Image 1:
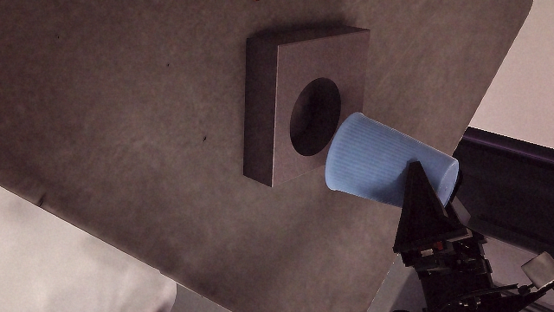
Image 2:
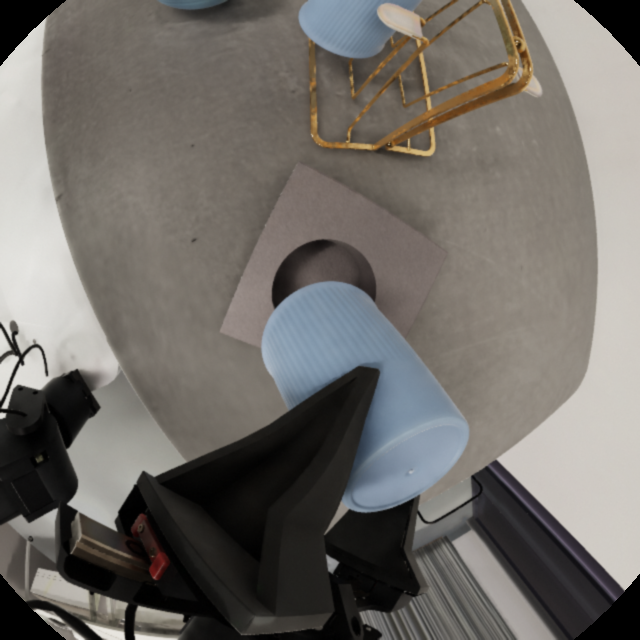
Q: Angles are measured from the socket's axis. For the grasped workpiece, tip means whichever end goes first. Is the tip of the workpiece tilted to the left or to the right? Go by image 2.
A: The tip is tilted to the left.

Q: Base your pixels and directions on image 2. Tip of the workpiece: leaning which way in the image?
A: Left

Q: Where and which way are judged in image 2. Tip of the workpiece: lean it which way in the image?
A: Right

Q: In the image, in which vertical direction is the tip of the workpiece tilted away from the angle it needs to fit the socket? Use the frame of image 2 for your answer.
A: Up

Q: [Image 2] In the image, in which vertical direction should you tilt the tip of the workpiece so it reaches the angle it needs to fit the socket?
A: Down

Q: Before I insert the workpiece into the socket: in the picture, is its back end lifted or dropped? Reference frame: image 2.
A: Dropped

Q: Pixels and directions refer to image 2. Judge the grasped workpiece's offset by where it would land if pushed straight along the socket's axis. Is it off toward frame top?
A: No

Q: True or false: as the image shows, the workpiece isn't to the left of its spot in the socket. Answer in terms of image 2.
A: False

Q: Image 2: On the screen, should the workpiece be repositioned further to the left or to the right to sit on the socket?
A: It should be repositioned further to the right.
